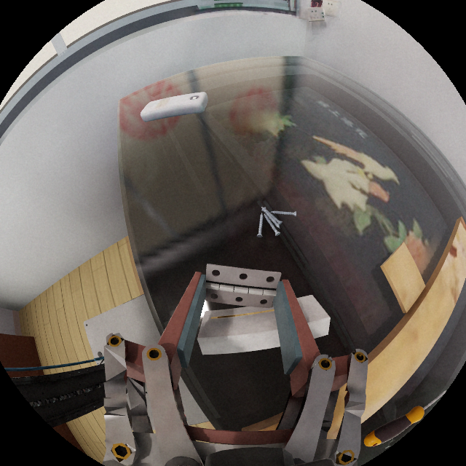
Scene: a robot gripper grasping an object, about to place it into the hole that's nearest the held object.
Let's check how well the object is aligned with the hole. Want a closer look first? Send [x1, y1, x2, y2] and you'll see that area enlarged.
[180, 180, 330, 330]
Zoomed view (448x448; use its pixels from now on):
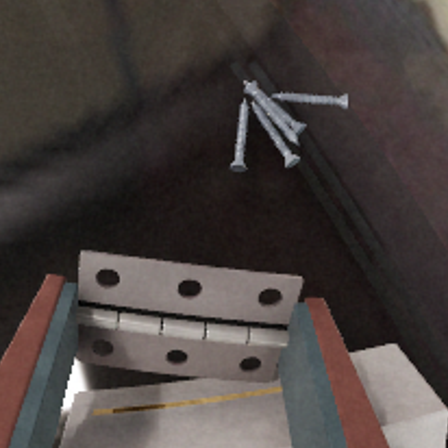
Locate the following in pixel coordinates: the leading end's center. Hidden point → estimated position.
[174, 373]
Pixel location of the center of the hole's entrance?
[209, 400]
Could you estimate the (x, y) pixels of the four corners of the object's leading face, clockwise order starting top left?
[76, 358], [270, 380], [270, 383], [75, 361]
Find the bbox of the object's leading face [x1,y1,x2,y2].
[75, 358, 270, 383]
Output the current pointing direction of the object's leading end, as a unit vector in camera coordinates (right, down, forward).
[-0.11, 0.91, 0.39]
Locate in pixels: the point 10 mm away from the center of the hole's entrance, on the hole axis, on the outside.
[205, 367]
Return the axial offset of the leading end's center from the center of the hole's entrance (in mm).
8.7
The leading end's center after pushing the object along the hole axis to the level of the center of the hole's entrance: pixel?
[178, 401]
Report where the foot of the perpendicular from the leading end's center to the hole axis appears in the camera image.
[205, 371]
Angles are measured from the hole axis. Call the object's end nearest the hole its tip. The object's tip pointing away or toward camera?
away
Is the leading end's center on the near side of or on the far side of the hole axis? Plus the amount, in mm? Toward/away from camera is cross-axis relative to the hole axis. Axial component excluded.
1.4 mm to the far side
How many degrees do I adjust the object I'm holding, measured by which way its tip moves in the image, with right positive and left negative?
14°
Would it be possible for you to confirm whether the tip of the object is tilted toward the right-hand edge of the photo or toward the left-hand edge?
It is tilted toward the left-hand edge.
